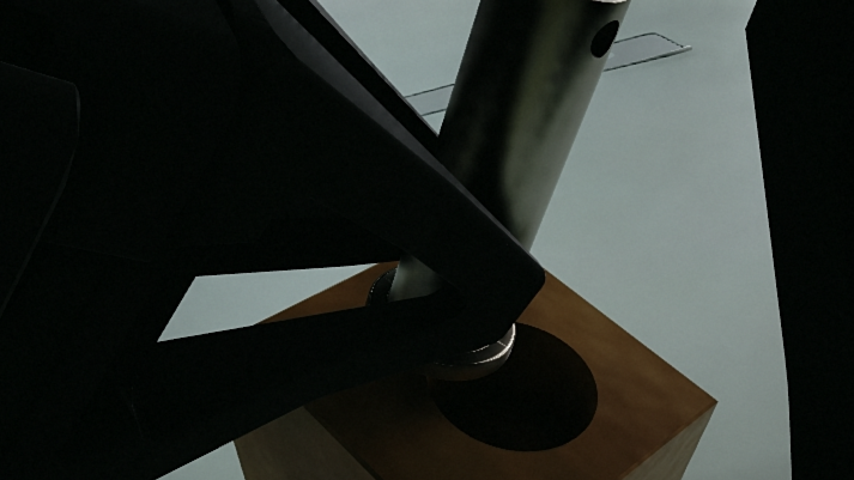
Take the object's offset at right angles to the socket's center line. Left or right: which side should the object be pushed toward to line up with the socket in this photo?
right
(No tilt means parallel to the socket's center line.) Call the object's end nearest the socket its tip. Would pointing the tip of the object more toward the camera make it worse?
Yes
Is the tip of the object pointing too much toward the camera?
Yes
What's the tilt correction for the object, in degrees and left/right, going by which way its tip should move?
6.3° right
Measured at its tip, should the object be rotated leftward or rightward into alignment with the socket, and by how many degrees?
Rightward, 6.3°
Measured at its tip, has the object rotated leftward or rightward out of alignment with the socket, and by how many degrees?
Leftward, 6.3°
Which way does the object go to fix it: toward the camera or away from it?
Toward the camera, 3.7 mm.
